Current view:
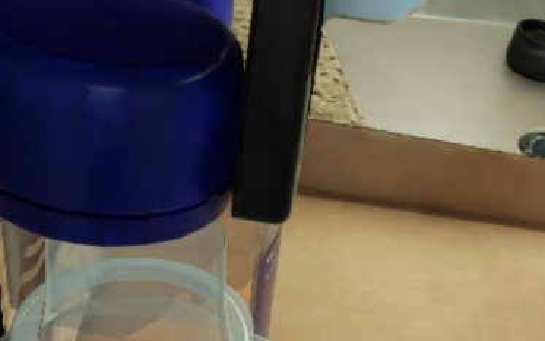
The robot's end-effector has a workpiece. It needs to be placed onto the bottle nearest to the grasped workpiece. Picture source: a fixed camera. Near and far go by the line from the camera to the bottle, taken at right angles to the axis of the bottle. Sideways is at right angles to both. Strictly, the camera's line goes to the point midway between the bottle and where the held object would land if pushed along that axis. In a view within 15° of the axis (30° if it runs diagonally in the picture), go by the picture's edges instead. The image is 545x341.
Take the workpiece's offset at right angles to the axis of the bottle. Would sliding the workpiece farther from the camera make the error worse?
No
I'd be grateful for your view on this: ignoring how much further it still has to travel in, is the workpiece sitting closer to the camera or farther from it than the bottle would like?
closer
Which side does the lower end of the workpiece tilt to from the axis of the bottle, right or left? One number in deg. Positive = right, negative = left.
-1.0
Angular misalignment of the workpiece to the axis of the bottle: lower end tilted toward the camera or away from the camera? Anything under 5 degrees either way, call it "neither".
neither
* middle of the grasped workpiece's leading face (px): [110, 183]
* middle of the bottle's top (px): [139, 231]
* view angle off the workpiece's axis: 58.7 degrees
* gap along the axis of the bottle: 9.7 mm
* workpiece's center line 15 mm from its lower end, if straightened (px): [109, 80]
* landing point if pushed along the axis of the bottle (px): [111, 242]
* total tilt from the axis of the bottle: 3.9 degrees
